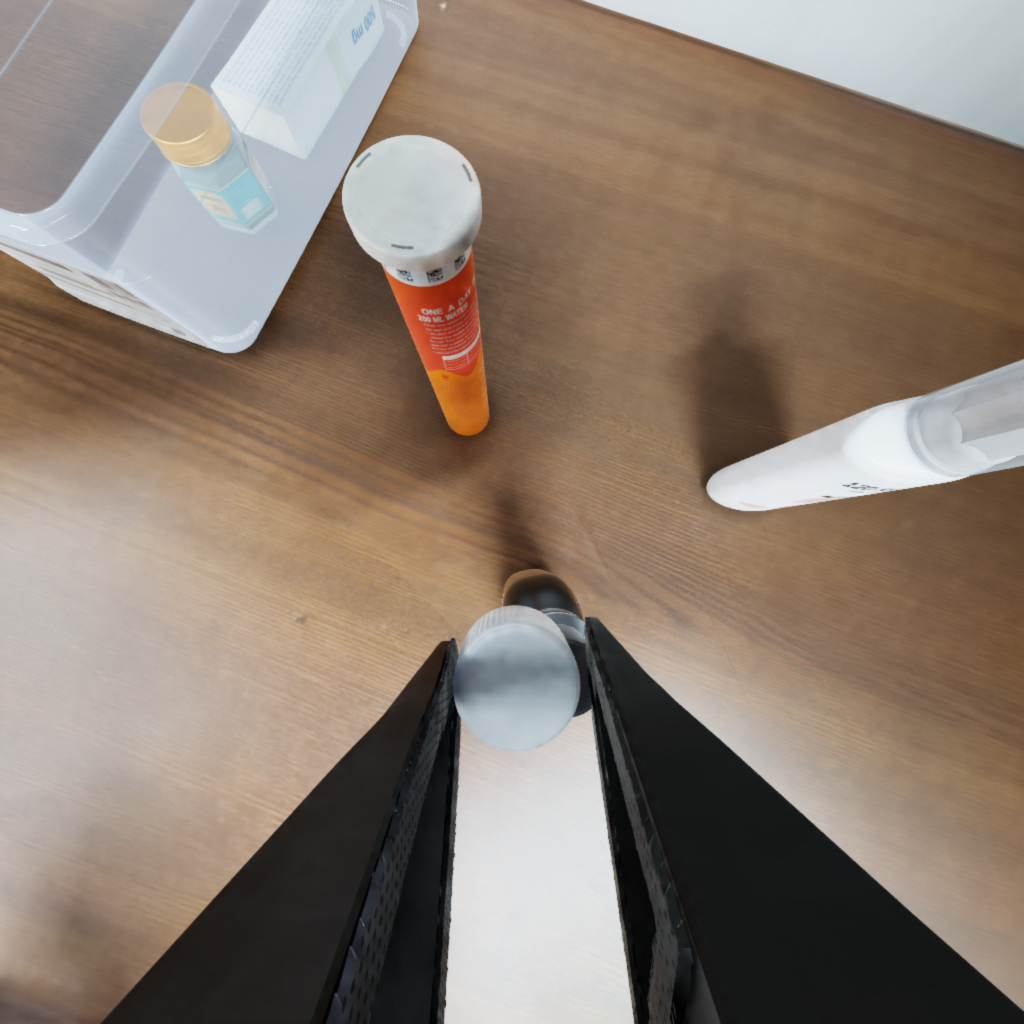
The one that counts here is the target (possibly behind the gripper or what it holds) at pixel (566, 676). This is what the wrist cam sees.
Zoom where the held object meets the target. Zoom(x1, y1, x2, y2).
zoom(310, 490, 640, 820)
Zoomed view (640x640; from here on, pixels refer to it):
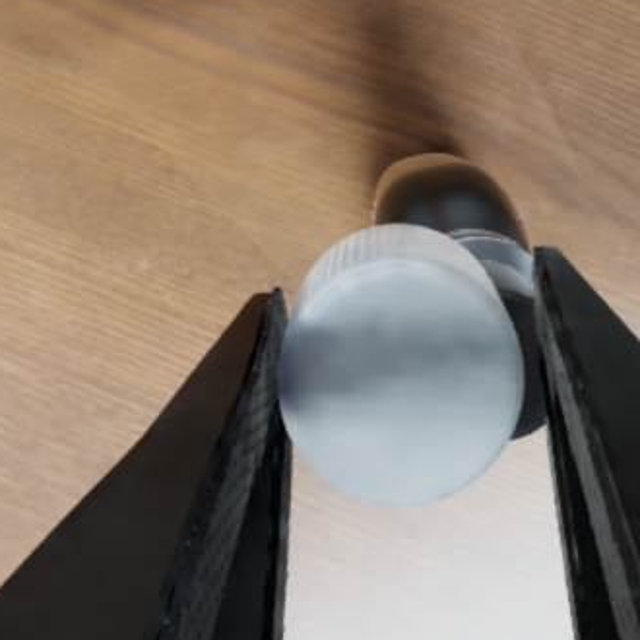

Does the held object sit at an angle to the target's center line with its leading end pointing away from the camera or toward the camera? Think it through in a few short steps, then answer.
If it were straight, the held object would be seen about 16° from end-on
It's seen about 21° from end-on
Its tail end leans 21 - 16 = 5° away from the camera, so its leading end points toward the camera
So: toward

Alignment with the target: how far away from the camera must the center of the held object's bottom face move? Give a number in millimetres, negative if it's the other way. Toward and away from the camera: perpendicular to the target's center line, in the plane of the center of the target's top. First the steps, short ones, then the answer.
Leading end at (397, 330), target at (497, 361)
Gap along the axis ≈ 3.2 mm
Pushed straight on, it lands at (396, 323)
Its miss has a component of 70.1 px toward the camera
Scale that way ≈ 7.15 px/mm
Offset = 70.1 / 7.15 = 9.8 mm
So: 9.8

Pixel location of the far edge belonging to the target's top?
(524, 438)

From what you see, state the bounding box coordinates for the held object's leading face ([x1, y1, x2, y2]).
[291, 223, 502, 438]

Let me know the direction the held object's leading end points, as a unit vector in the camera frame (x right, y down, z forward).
[-0.02, 0.04, 1.00]
